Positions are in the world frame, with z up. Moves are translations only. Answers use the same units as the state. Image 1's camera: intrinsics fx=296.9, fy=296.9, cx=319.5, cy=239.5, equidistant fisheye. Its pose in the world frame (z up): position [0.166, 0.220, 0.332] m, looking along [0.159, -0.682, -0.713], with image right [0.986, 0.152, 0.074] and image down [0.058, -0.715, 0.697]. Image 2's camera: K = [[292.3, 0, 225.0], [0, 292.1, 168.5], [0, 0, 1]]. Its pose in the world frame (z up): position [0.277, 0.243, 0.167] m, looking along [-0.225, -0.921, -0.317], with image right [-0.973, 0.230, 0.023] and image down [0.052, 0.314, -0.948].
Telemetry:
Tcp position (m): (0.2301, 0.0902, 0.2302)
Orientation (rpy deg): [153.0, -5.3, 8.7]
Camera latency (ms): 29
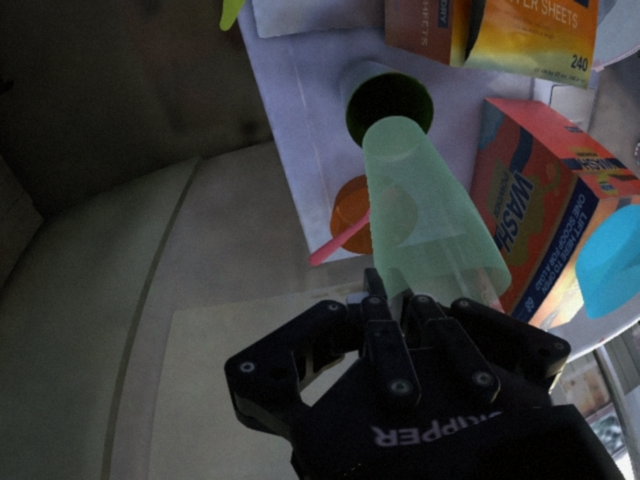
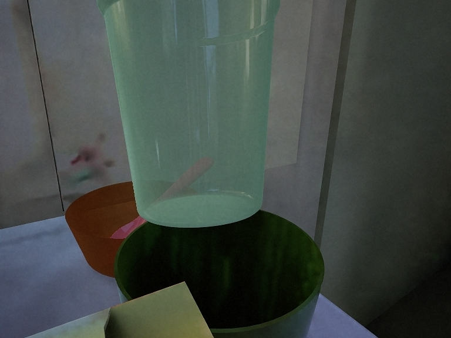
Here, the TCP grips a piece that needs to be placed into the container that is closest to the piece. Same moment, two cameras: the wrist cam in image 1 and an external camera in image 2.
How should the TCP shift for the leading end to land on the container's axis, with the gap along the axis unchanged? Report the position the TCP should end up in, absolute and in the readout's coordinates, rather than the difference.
(0.2257, 0.1097, 0.2302)
